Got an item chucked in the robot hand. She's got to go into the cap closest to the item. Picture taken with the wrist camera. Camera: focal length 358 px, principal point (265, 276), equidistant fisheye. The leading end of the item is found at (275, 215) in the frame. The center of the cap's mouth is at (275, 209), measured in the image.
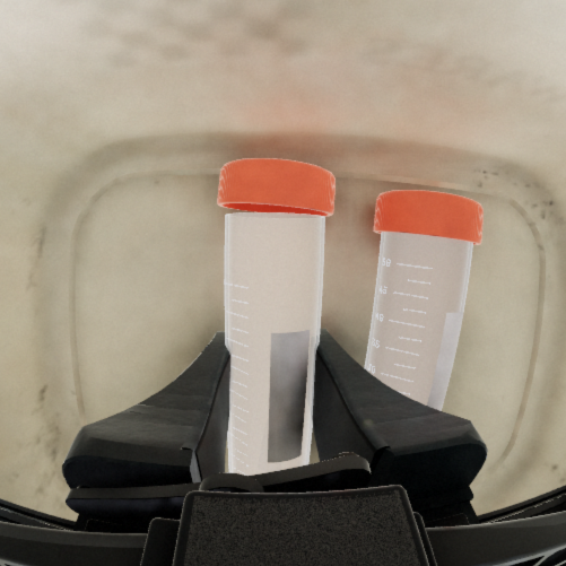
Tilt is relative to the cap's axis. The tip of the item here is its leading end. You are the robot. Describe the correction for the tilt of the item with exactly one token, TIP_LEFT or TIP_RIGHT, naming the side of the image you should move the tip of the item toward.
TIP_RIGHT

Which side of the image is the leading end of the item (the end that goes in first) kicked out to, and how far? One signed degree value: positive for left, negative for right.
4°

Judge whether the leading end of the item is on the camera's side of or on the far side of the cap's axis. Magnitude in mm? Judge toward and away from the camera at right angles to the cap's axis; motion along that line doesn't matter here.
Can't tell exactly from this view: probably between 10.0 mm to the camera's side and 8.0 mm to the far side. I'd look again from closer, or from another side.

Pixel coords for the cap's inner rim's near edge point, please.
(275, 204)

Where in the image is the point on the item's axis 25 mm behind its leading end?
(273, 298)

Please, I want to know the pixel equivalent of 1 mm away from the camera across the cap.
0.3

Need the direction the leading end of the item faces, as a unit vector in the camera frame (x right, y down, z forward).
[0.02, -0.99, -0.12]

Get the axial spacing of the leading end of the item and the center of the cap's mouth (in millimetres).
1.8

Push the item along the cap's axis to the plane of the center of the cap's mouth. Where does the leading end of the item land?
(275, 209)

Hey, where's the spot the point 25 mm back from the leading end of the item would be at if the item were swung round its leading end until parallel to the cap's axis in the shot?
(267, 298)
